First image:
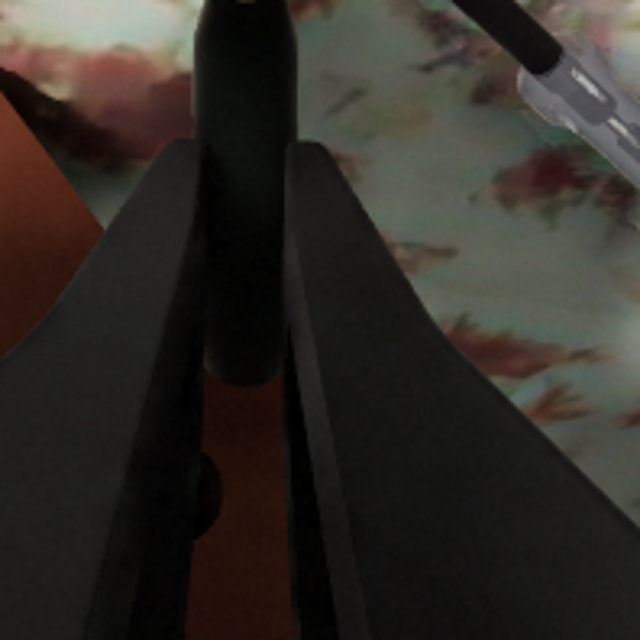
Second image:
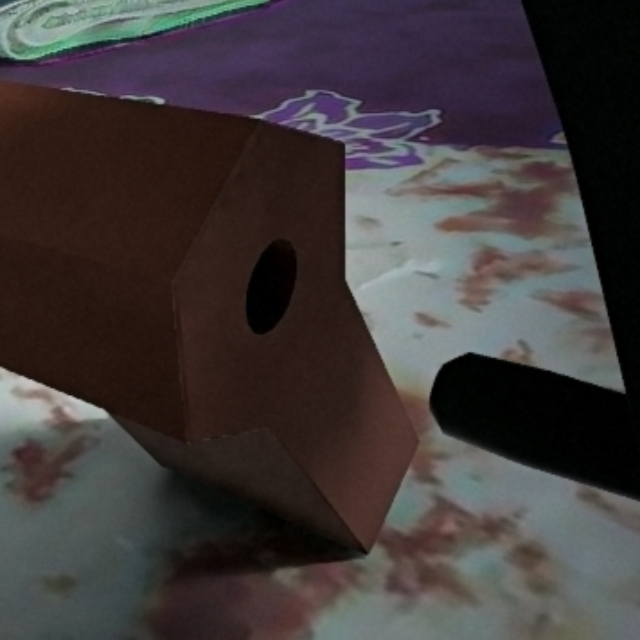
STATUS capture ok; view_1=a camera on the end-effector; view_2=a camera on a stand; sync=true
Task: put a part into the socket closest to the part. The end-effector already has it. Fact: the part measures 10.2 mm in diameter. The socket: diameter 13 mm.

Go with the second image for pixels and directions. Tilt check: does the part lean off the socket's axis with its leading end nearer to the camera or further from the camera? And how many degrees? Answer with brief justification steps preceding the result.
Leading end at (439, 387)
10 mm back along its center line: (538, 418)
If it were straight, that would be at (538, 417)
The difference has a component of 0.6 px further from the camera
At about 2.36 px/mm, that's 0.6 / 2.36 = 0.3 mm
Its back end leans asin(0.3 / 10) = 2° that way, so its leading end points nearer to the camera
=> 2 degrees nearer

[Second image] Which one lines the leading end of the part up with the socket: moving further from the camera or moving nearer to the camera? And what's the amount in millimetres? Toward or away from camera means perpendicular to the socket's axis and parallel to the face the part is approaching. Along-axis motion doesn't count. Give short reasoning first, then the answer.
The second image: leading end at (439, 387), socket at (272, 286)
The first image: leading end at (245, 357), socket at (166, 492)
Let g be the gap along the axis, d the offset away from the second image's camera, and s the offset downward in the second image
s ≈ 6.1 mm
In the second image it looks 20.0 mm out along the axis: 0.9 g + 0.43 d - 0.01 s = 20.0
In the first image it looks 8.6 mm across the axis (right is positive): -0.78 d + 0.63 s = 8.6
Solving: g = 25.2 mm, d = -6.1 mm
=> 6.1 mm further
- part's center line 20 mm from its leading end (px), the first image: (245, 231)
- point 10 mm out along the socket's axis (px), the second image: (344, 306)
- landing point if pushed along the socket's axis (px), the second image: (237, 325)
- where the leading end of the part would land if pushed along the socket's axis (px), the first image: (241, 480)

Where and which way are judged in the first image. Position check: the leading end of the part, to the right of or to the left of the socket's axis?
right

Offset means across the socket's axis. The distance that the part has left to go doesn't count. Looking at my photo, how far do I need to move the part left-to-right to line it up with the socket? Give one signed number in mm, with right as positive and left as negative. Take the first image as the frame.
-8.5 mm
